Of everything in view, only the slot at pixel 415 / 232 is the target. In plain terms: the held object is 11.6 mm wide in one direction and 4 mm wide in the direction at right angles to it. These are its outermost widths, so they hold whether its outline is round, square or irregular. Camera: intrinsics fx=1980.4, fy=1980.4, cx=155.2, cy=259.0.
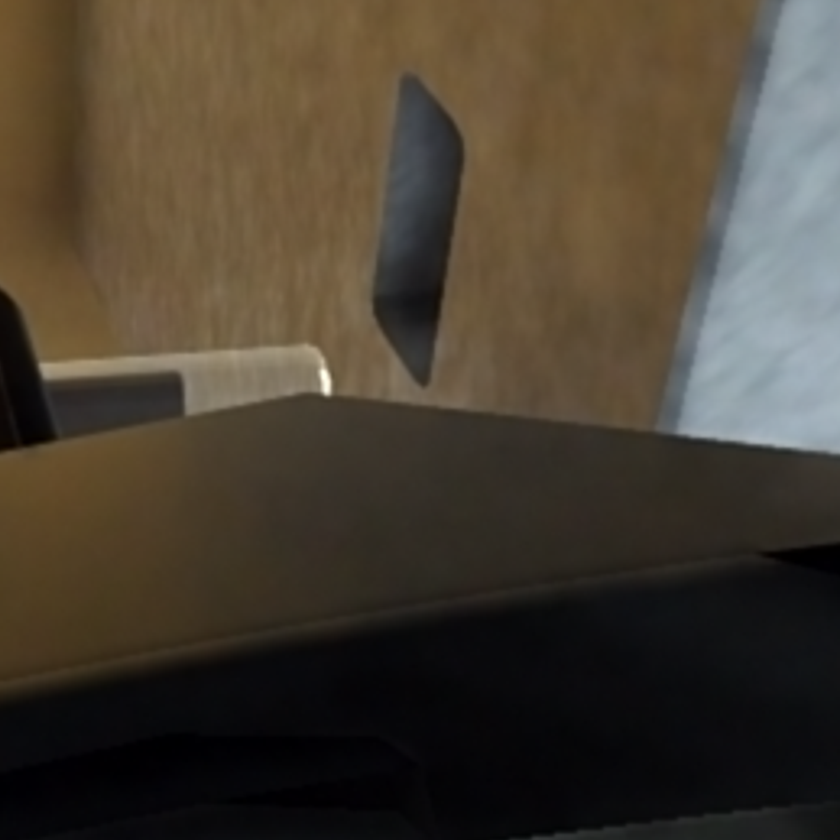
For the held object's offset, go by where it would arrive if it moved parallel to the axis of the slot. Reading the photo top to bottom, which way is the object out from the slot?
Toward the bottom

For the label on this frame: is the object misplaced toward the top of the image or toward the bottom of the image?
Bottom

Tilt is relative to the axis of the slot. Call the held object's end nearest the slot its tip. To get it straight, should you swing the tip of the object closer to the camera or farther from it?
farther

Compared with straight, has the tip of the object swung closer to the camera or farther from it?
closer

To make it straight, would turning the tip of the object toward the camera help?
No

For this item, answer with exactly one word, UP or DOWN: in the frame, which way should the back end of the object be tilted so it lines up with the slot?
DOWN

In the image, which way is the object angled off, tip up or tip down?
Tip down

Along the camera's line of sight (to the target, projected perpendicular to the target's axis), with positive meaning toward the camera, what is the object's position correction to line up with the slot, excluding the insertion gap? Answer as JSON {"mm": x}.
{"mm": 6.1}

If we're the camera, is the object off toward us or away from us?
away from us
